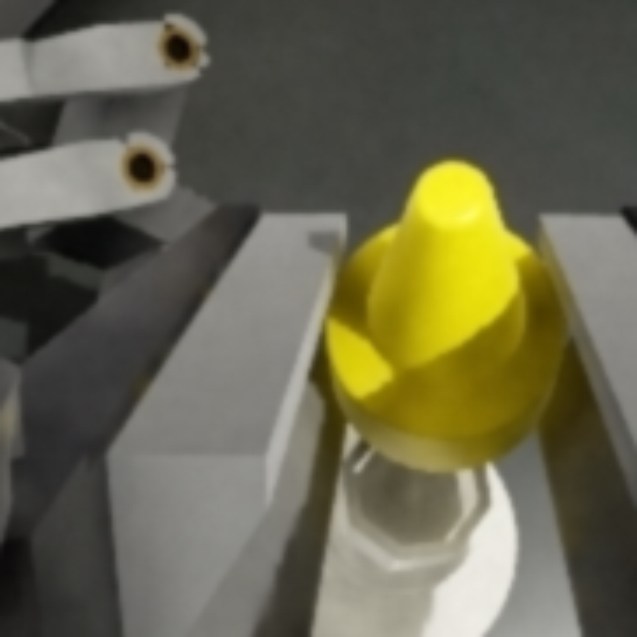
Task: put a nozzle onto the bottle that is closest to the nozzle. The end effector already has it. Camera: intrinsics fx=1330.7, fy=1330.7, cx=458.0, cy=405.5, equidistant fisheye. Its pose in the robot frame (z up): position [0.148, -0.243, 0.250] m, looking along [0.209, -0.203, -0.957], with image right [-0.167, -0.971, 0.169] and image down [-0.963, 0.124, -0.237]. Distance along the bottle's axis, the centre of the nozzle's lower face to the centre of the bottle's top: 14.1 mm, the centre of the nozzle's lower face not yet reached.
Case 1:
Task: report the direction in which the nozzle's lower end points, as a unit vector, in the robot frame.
[-0.10, -0.12, -0.99]
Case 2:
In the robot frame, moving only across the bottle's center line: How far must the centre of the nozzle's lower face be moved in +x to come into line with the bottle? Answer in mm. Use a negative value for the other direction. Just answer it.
-8
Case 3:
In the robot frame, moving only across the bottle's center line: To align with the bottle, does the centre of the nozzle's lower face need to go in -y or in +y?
+y
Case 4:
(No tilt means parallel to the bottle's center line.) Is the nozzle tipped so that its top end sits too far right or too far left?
left
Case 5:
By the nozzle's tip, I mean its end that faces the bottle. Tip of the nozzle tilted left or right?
Right
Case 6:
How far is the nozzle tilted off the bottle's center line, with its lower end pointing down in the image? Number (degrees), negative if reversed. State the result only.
5
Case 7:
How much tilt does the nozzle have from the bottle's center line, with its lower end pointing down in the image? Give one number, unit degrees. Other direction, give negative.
5
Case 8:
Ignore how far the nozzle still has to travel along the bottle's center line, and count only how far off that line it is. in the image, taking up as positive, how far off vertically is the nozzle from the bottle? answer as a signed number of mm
+8 mm
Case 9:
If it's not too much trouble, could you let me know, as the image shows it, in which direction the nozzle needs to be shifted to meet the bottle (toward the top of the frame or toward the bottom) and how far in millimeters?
Toward the bottom of the frame, 8 mm
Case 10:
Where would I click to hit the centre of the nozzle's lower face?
(443, 367)
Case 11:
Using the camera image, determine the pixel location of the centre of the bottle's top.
(416, 484)
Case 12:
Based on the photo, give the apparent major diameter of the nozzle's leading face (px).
221 px
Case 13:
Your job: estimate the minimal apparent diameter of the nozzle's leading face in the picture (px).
207 px
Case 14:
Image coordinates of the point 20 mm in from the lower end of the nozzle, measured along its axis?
(448, 277)
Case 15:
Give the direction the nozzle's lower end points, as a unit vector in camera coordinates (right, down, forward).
[-0.03, 0.32, 0.95]
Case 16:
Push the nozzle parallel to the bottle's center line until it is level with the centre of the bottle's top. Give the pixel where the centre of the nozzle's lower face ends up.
(421, 405)
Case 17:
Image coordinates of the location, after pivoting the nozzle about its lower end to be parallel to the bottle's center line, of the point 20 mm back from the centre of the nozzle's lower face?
(485, 298)
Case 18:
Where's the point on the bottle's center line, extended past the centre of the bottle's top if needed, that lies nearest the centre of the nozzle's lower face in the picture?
(438, 456)
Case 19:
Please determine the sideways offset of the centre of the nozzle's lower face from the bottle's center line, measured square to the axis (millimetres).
8 mm
